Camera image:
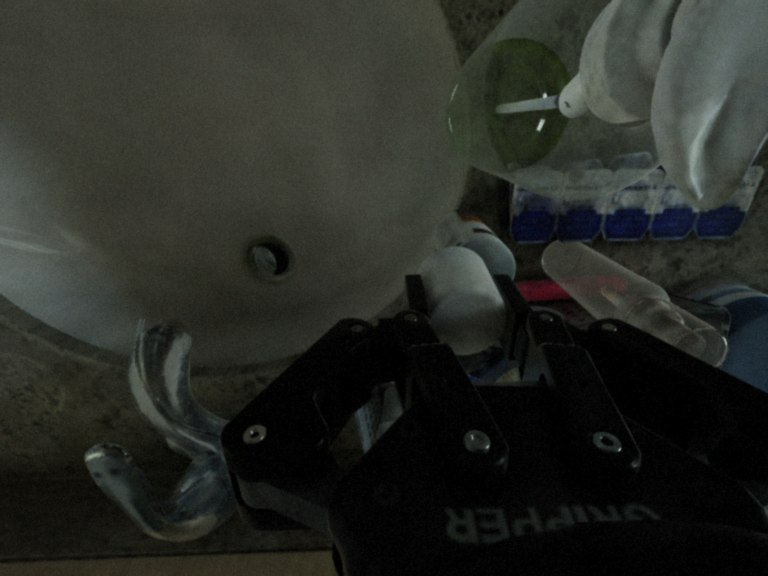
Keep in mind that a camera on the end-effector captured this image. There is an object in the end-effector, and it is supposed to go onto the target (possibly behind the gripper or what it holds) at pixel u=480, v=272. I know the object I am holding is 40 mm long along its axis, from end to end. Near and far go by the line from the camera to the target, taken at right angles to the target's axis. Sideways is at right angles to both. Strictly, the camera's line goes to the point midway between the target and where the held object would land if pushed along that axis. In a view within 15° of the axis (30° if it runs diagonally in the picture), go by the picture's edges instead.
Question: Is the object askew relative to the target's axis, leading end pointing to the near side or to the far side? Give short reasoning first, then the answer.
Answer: If it were straight, the object would be seen about 22° from end-on
It's seen about 28° from end-on
Its tail end leans 28 - 22 = 6° to the far side, so its leading end points to the near side
So: Near side

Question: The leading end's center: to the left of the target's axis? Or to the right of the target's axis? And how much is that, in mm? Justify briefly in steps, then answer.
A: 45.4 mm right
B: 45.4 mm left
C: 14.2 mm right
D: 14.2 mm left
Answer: Leading end at (451, 278), target at (480, 272)
Gap along the axis ≈ 4.2 mm
Pushed straight on, it lands at (450, 275)
Its miss has a component of 28.9 px left
Scale that way ≈ 2.04 px/mm
Offset = 28.9 / 2.04 = 14.2 mm
So: D

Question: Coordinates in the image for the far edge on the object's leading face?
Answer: (464, 305)

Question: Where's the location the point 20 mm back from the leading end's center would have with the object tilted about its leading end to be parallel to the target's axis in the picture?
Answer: (456, 294)
